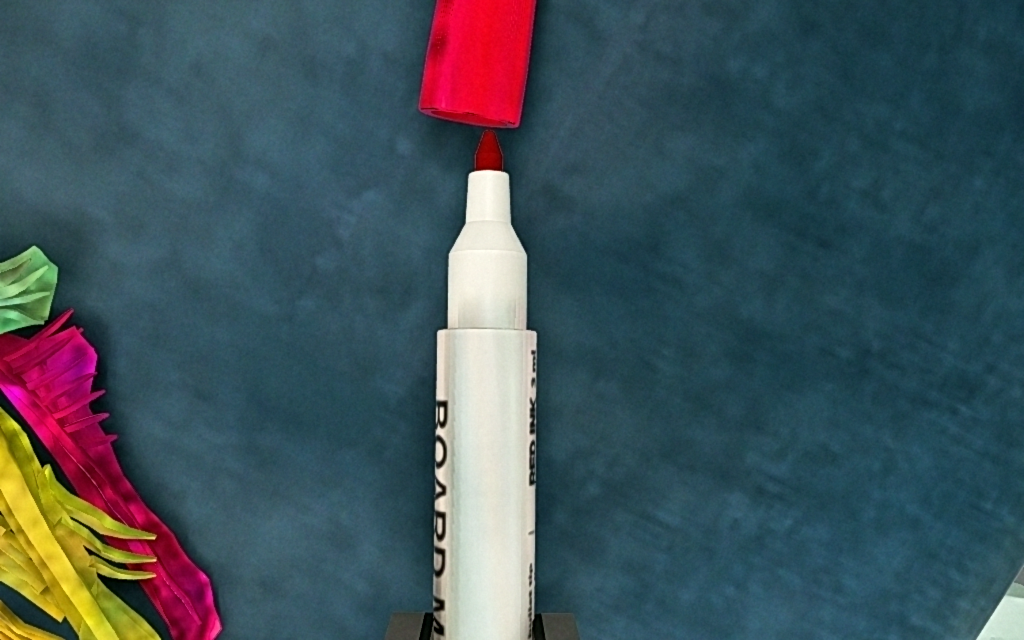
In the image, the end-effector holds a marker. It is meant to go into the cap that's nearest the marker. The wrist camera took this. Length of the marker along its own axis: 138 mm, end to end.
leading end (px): x=489, y=131
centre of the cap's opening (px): x=468, y=118
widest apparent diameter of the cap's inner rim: 77 px
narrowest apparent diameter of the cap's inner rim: 8 px
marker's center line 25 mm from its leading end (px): x=487, y=287
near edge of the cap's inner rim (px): x=468, y=114
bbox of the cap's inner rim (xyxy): [430, 111, 506, 126]
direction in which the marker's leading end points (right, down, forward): [0.01, -1.00, 0.07]
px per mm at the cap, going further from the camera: 0.6
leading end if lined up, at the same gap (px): x=466, y=131
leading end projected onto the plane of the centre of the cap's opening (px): x=491, y=118
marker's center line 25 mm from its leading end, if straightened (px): x=465, y=285
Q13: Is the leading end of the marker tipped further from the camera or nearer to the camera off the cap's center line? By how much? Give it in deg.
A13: 10 deg further
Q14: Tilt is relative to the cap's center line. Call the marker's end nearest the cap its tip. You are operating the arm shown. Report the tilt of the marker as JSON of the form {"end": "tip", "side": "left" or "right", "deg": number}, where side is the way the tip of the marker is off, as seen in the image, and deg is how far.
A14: {"end": "tip", "side": "left", "deg": 8}
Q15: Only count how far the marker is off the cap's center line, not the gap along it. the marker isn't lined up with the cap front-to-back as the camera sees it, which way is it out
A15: forward, toward the camera
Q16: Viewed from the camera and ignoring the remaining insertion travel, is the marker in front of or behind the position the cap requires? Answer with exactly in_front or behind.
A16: in_front
